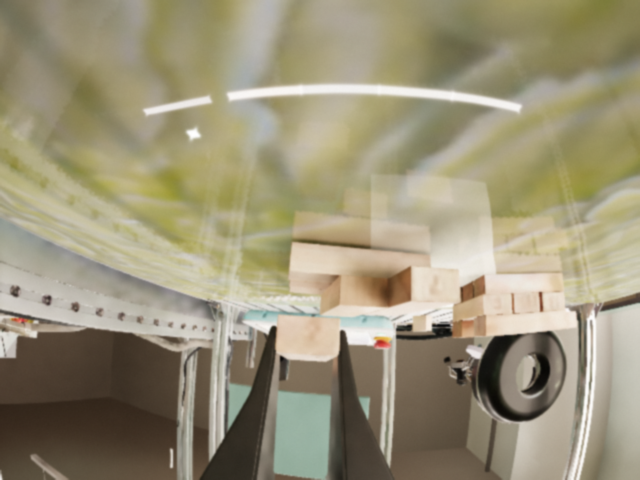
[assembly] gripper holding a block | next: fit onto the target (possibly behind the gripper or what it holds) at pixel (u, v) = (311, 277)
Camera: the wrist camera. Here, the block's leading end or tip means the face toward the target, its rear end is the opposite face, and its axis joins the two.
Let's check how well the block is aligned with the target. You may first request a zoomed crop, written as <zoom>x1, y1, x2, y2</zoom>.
<zoom>260, 240, 420, 400</zoom>
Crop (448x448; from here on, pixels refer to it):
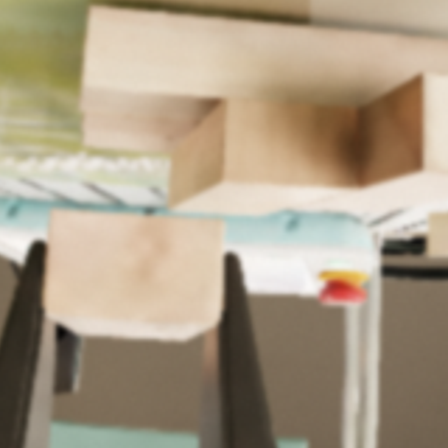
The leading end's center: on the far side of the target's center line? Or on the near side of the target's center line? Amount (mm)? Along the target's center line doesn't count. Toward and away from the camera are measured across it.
Hard to tell from this view: probably between 10.0 mm to the near side and 2.0 mm to the far side. I'd look again from closer, or from another side.
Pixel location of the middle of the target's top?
(145, 105)
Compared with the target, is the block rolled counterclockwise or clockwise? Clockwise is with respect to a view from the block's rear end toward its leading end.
counterclockwise
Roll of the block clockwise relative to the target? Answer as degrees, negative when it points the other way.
-5
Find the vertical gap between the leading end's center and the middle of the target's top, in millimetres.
26.9
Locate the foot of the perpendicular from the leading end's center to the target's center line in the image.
(135, 250)
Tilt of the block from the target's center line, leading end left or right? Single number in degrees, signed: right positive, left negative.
-1
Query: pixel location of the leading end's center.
(135, 250)
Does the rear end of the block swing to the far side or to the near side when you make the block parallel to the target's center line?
far side
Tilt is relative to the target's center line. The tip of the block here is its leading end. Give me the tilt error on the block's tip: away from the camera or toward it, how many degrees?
Away from the camera, 7°
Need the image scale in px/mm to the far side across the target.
1.0
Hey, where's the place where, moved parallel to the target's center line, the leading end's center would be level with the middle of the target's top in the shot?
(145, 105)
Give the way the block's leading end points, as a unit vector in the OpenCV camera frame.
[0.05, -0.90, 0.42]
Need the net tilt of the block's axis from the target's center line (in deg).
7
